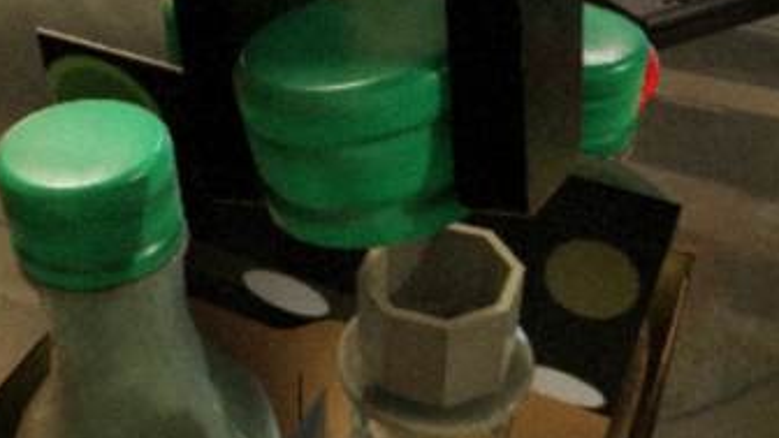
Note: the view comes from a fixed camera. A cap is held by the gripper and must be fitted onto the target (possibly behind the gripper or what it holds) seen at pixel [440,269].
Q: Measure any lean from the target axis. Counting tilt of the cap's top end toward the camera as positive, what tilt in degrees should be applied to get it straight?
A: 4°

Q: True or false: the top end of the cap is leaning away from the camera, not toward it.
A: True

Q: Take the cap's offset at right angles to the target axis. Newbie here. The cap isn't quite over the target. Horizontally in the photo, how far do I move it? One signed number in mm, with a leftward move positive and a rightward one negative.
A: -7 mm

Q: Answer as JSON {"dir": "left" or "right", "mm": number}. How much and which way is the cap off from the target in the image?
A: {"dir": "left", "mm": 7}

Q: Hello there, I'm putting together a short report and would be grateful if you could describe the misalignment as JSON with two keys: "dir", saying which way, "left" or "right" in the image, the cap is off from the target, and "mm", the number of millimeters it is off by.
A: {"dir": "left", "mm": 7}

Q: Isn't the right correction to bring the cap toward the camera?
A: No

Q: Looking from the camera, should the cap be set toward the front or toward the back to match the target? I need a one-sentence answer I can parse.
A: It should be set toward the back.

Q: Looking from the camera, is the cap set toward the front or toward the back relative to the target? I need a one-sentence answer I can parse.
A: It is set toward the front.

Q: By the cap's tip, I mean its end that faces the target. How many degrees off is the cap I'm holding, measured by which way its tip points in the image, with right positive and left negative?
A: 12°

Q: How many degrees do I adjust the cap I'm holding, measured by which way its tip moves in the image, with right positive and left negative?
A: -12°

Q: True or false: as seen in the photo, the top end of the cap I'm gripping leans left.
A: True
